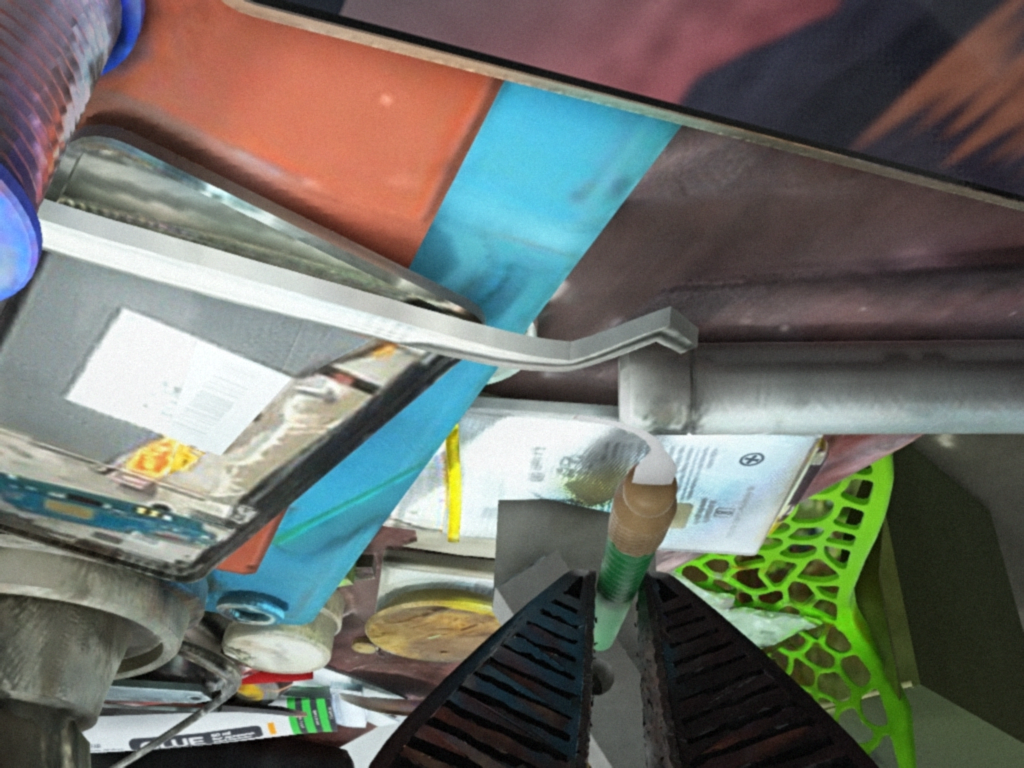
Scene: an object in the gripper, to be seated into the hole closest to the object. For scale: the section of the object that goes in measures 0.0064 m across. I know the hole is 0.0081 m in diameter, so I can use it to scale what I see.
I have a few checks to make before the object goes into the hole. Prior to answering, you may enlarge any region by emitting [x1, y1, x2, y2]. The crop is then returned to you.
[490, 530, 690, 730]
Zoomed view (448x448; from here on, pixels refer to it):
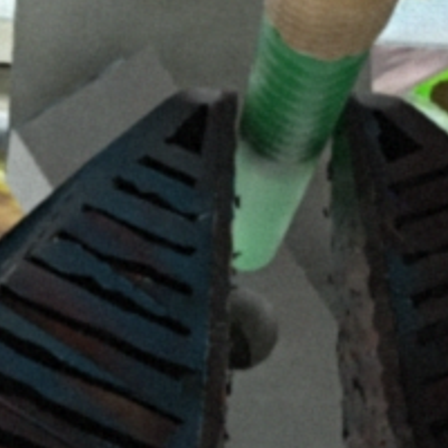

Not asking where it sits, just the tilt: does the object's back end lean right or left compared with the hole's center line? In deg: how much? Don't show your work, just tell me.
Left, 5 degrees
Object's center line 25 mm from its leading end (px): [257, 205]
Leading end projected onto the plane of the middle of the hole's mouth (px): [241, 246]
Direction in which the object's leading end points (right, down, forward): [0.04, 0.35, 0.93]
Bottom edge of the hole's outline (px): [239, 369]
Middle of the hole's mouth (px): [238, 327]
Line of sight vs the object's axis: 7 degrees
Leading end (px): [247, 238]

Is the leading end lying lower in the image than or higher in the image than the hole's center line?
Higher

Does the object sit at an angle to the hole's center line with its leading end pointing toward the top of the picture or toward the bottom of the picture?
Up

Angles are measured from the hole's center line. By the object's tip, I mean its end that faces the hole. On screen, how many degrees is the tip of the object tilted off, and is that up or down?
3°, up

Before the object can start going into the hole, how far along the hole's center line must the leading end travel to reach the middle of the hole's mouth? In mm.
Unclear when looking along the axis: about 0 to 13 mm. A side view would settle it.
